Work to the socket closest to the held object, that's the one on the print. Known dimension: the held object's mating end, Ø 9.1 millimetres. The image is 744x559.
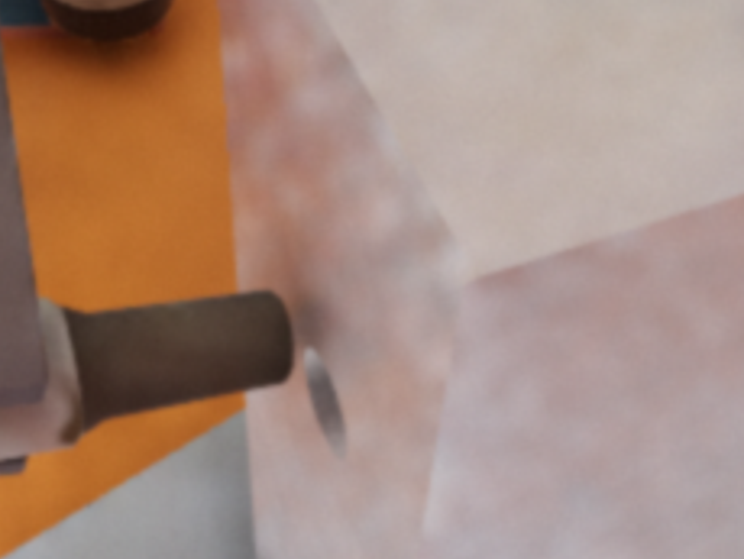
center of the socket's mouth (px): [325, 403]
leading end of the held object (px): [282, 335]
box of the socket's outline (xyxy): [304, 347, 347, 459]
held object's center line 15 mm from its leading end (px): [113, 364]
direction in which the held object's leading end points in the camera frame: [0.97, -0.19, 0.16]
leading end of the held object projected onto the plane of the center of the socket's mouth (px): [299, 330]
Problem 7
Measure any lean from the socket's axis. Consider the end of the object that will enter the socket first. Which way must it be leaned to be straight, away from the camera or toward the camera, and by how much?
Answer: Toward the camera, 2.9°
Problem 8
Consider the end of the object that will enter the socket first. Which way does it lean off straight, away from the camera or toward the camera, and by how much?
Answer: Away from the camera, 2.9°
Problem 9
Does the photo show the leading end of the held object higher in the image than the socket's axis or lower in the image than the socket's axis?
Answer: higher
